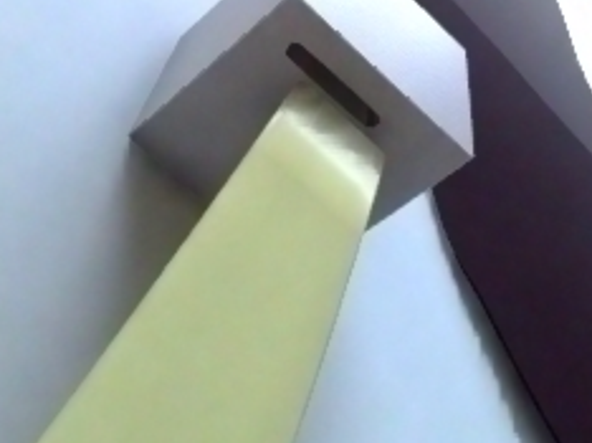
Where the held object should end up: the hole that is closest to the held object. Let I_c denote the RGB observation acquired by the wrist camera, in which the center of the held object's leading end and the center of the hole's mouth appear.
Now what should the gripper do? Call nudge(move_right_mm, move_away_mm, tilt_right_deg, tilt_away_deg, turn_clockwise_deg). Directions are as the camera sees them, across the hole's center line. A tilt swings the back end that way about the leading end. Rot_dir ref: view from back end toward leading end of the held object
nudge(-2.9, -5.8, 6, 12, 5)
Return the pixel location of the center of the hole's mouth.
(333, 86)
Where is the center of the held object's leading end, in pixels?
(340, 122)
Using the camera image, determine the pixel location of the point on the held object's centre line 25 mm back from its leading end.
(319, 167)
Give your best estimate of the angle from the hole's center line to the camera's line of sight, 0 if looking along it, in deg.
32
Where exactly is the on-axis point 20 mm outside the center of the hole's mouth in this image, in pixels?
(324, 138)
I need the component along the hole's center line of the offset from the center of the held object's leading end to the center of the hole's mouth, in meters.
0.005
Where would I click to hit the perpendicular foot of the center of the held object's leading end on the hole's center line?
(331, 98)
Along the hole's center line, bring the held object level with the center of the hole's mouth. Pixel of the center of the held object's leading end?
(342, 110)
